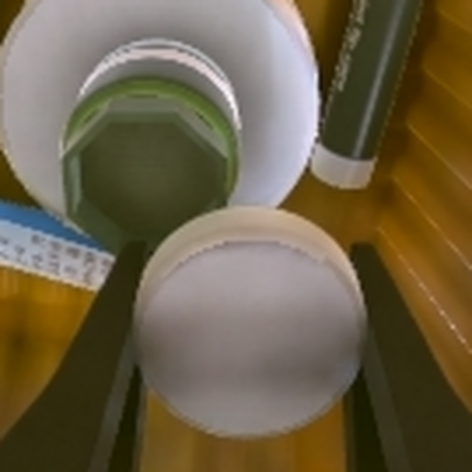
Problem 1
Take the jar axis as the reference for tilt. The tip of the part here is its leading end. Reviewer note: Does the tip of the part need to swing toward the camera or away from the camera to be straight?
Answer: The tip needs to swing 11° toward the camera.
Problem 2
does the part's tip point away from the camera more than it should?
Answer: yes
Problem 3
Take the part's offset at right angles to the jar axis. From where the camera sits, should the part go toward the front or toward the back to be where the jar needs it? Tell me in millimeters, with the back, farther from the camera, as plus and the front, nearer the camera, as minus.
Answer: -11 mm
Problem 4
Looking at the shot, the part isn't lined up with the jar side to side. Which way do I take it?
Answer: Left
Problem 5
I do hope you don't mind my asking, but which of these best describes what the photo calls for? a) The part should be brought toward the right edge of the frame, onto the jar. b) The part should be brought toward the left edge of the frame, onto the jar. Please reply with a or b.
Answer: b
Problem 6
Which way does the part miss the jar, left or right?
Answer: right
